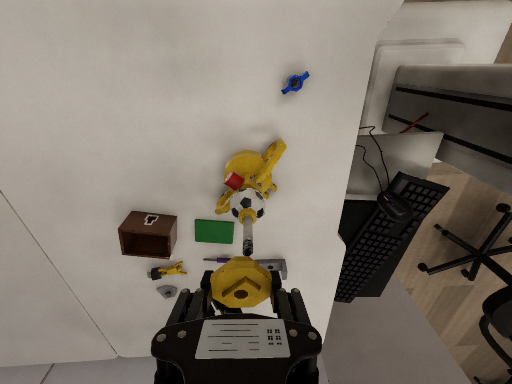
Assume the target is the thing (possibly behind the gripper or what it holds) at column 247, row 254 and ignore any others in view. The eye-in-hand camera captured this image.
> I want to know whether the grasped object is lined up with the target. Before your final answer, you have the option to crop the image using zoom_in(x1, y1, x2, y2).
zoom_in(190, 220, 290, 320)
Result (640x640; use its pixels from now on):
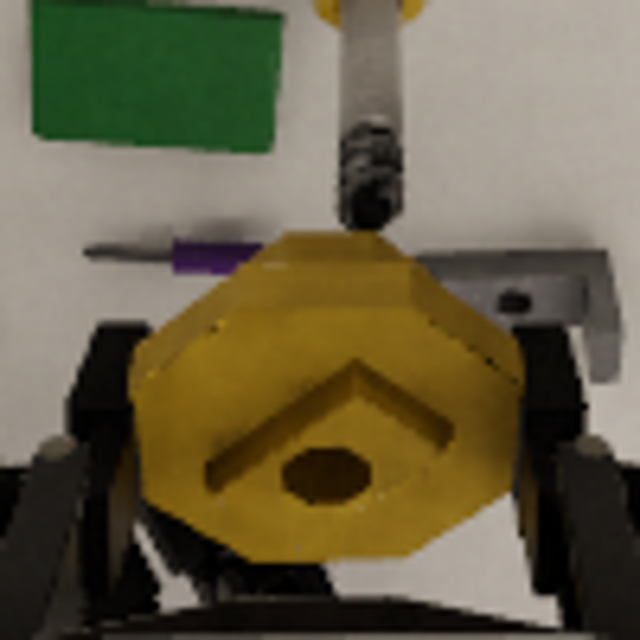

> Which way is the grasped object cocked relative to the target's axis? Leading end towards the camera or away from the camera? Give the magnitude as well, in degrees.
away, 1 deg

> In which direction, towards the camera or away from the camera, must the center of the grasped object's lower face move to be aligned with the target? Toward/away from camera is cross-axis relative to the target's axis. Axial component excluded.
towards

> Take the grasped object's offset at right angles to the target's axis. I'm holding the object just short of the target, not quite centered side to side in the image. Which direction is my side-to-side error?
Leftward.

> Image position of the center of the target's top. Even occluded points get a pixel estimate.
(370, 220)

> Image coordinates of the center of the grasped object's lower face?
(331, 304)

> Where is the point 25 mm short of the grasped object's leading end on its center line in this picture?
(327, 465)

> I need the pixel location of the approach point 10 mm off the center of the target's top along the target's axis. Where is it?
(370, 274)

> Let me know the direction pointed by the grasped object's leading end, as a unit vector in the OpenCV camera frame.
[-0.04, -0.49, 0.87]

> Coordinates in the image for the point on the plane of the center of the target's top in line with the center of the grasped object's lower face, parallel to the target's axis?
(333, 235)
